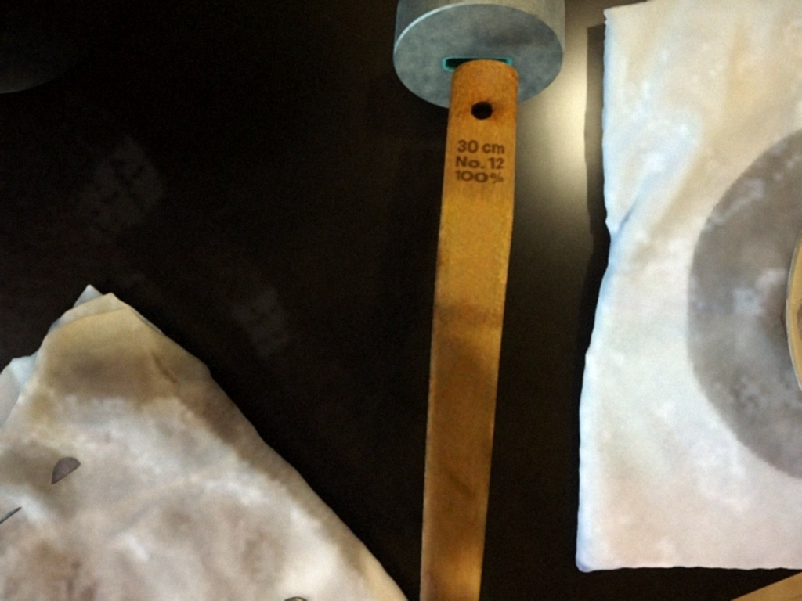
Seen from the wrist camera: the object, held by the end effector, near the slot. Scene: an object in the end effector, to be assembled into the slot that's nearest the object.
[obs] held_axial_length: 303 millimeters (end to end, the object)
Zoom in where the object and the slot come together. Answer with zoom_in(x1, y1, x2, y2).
zoom_in(320, 0, 650, 330)
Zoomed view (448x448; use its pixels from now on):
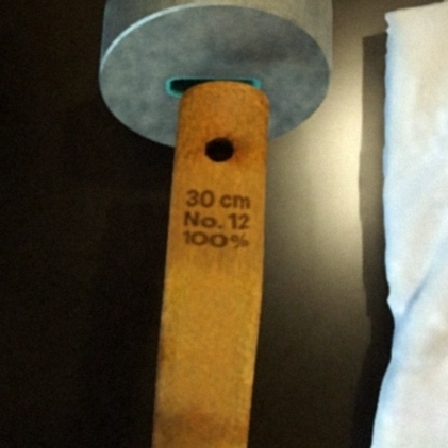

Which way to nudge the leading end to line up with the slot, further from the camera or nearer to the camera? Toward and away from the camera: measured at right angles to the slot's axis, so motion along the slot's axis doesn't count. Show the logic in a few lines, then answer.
Leading end at (224, 90), slot at (212, 88)
Gap along the axis ≈ 8.8 mm
Pushed straight in, it lands at (225, 59)
Its miss has a component of 28.8 px nearer to the camera
Scale that way ≈ 2.51 px/mm
Offset = 28.8 / 2.51 = 11.5 mm
=> Further

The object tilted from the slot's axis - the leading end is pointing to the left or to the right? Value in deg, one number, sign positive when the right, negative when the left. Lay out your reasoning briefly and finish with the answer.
Leading end at (224, 90)
50 mm back along its center line: (213, 267)
If it were straight, that would be at (216, 276)
The difference has a component of 3.2 px to the left
At about 4.32 px/mm, that's 3.2 / 4.32 = 0.7 mm
Its tail end leans asin(0.7 / 50) = 1° that way, so its leading end points to the right
=> 1

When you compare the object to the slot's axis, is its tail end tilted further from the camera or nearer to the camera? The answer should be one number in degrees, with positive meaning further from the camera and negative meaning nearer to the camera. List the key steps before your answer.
Leading end at (224, 90)
50 mm back along its center line: (213, 267)
If it were straight, that would be at (216, 276)
The difference has a component of 8.1 px nearer to the camera
At about 1.71 px/mm, that's 8.1 / 1.71 = 4.7 mm
Its tail end leans asin(4.7 / 50) = 5° that way, so its leading end points further from the camera
=> -5
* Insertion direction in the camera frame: [0.07, -0.97, 0.21]
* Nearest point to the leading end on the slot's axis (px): (211, 117)
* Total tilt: 5°
